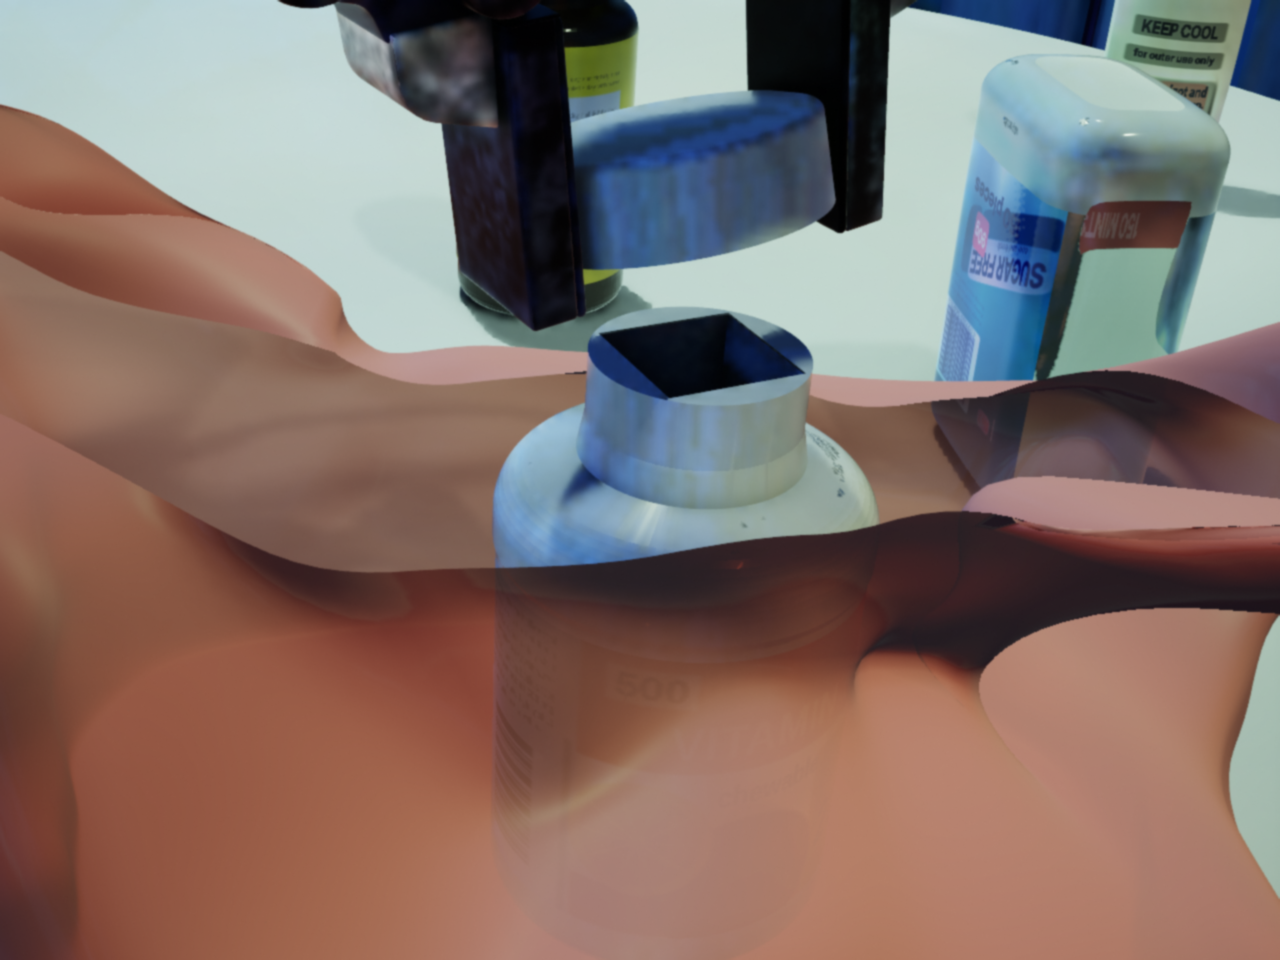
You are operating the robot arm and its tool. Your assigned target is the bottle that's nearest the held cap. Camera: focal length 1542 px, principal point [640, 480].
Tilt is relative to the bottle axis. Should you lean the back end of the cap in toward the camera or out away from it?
toward
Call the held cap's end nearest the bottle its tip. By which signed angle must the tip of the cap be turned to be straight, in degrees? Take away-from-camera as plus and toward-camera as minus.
+6.7°
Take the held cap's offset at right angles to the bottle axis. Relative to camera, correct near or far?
Far
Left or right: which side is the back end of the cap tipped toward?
Left
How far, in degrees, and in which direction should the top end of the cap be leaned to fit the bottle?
13.5° to the right
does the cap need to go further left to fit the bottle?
no
